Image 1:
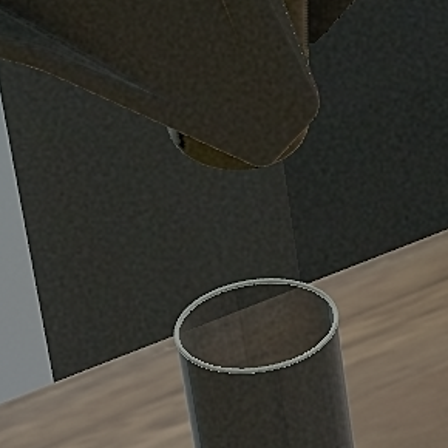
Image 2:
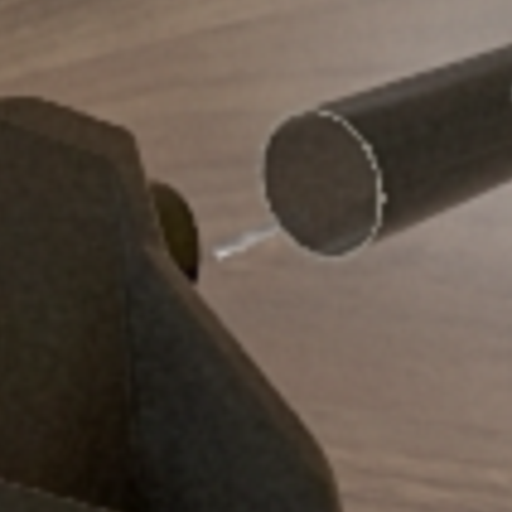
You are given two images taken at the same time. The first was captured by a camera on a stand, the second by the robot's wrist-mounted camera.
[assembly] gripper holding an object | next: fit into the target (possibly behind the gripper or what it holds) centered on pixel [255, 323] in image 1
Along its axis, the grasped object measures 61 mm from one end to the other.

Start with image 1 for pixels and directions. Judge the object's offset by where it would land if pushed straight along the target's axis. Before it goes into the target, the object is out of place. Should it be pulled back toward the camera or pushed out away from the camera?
Pulled back

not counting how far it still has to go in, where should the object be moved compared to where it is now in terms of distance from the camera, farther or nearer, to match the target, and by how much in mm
nearer, 1.3 mm

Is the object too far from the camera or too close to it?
Too far from the camera, by 1.3 mm.

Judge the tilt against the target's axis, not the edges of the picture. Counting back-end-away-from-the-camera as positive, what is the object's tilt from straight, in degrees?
-13 degrees

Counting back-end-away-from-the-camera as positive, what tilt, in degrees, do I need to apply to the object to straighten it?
13 degrees

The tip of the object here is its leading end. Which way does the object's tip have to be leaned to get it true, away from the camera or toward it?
Toward

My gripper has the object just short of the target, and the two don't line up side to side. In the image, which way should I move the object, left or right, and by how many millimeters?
Left, 1.4 mm

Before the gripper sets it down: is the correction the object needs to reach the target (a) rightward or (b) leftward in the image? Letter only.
b

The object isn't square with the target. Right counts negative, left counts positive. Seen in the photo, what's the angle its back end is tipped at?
-5°

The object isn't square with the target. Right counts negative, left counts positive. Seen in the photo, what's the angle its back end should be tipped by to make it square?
5°

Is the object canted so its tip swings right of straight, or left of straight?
Left
